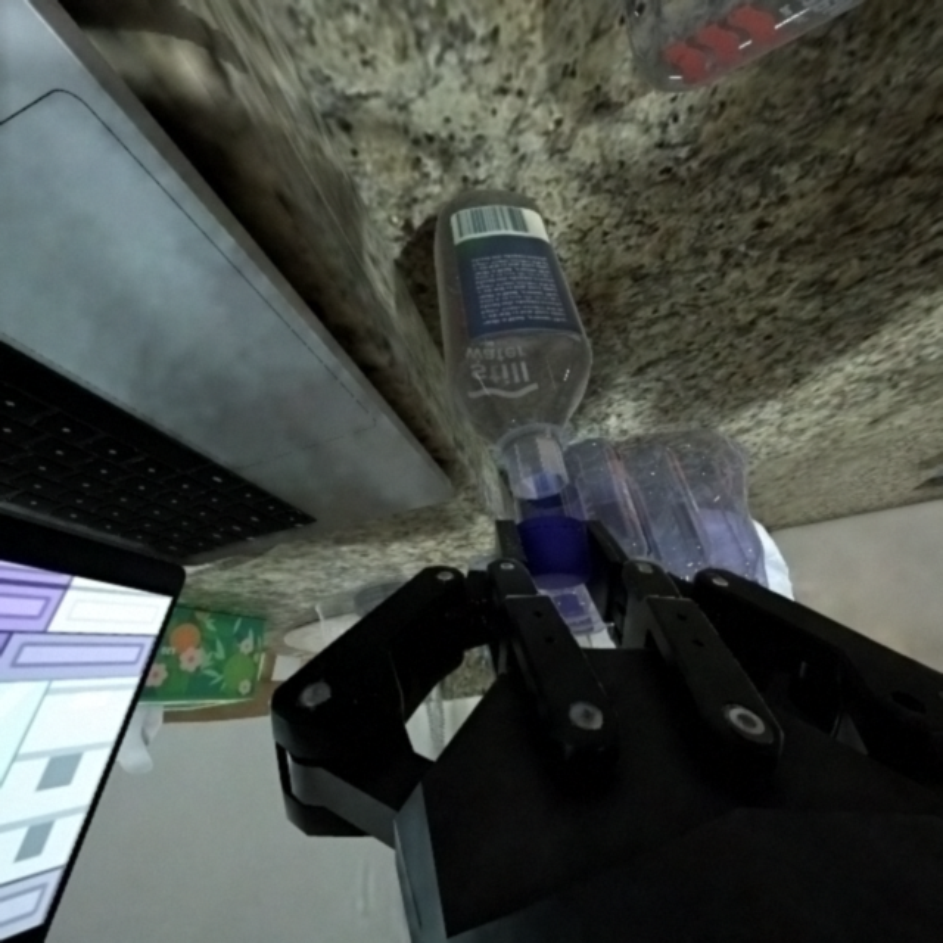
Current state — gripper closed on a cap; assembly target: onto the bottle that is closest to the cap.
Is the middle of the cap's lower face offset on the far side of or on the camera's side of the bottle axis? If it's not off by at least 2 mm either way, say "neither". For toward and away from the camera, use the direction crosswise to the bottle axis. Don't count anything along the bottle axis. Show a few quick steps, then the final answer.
Leading end at [548, 530], bottle at [539, 486]
Gap along the axis ≈ 17.0 mm
Pushed straight on, it lands at [539, 492]
Its miss has a component of 6.0 px away from the camera
Scale that way ≈ 1.08 px/mm
Offset = 6.0 / 1.08 = 5.6 mm
Answer: far side

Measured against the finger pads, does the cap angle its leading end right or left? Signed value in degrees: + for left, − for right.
0
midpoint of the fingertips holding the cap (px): [545, 544]
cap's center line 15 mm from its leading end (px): [551, 567]
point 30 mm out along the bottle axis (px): [555, 557]
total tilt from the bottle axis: 7°
